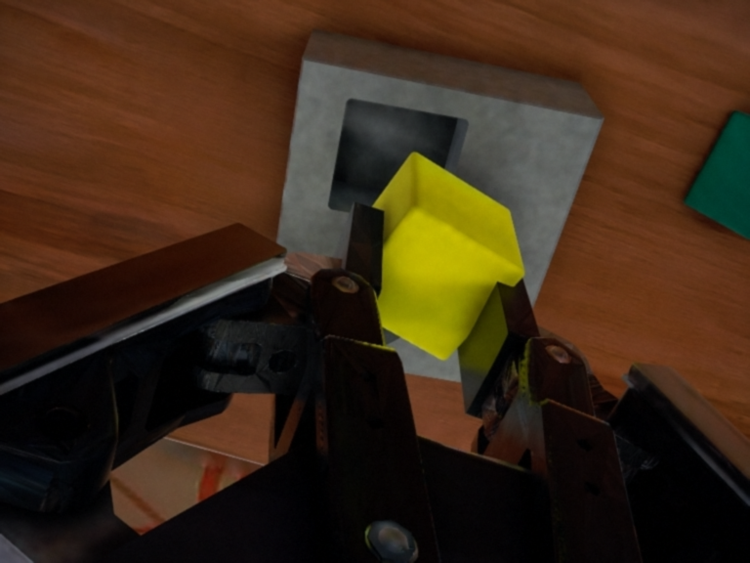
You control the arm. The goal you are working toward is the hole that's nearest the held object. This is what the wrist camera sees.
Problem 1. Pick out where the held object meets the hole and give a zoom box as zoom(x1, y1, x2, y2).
zoom(290, 100, 590, 400)
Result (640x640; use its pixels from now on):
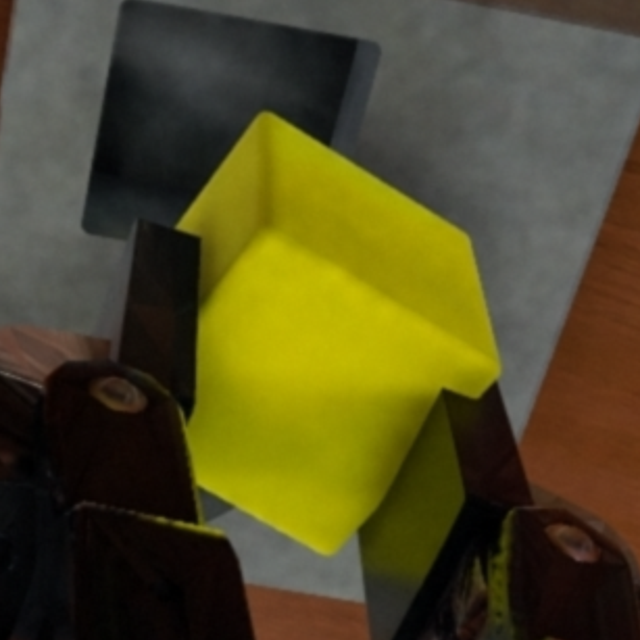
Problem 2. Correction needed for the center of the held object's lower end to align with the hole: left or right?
Left
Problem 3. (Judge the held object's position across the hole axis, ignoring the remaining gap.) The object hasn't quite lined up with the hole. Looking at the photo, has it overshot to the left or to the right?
It has overshot to the right.
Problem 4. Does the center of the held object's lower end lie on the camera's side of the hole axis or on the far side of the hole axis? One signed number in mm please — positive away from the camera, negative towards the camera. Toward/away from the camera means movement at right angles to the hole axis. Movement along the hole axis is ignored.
12.0
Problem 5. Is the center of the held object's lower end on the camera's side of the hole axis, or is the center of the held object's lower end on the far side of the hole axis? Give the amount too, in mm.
12.0 mm to the far side
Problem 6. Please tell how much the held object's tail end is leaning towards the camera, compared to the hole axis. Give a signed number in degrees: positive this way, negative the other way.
0
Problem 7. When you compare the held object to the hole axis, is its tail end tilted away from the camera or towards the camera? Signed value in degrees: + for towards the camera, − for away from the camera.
0
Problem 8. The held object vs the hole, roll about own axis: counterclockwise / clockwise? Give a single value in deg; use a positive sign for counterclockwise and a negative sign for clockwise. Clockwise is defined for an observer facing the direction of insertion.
-22
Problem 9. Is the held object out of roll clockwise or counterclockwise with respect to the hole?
Clockwise
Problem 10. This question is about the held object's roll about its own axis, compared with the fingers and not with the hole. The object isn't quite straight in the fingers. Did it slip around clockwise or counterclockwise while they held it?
It slipped around clockwise, 13 degrees.
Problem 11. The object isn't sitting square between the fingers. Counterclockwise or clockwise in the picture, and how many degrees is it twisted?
Clockwise, 13°
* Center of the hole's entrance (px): (226, 141)
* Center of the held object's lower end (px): (295, 264)
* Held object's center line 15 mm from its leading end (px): (298, 330)
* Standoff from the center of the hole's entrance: 8.9 mm
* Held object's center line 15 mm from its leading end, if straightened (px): (300, 329)
